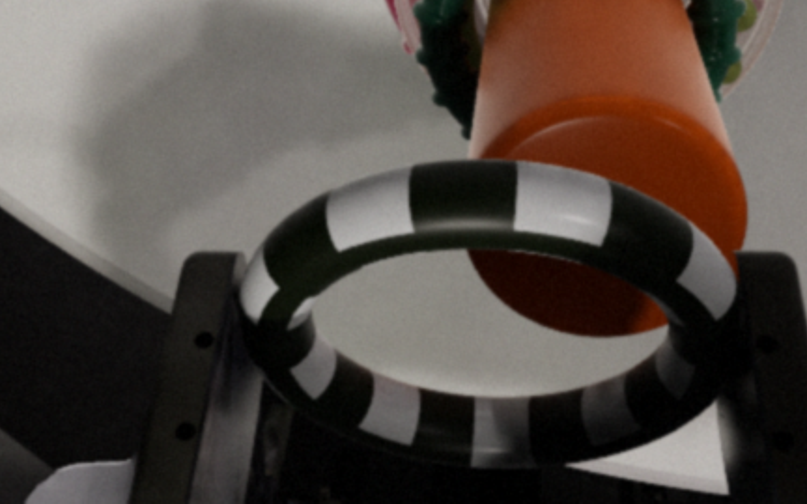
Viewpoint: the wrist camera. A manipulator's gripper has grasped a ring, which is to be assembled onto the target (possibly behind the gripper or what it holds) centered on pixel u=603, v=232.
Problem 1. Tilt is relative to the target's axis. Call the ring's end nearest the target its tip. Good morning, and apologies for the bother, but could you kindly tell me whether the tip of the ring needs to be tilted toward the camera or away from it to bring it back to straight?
Away

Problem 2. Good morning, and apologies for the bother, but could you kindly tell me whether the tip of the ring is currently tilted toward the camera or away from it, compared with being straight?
Toward

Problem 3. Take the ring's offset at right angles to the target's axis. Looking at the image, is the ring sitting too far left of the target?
Yes

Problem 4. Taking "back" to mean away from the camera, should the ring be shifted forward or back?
back

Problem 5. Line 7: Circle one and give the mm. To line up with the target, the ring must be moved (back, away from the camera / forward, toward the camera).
Back, away from the camera, 5 mm
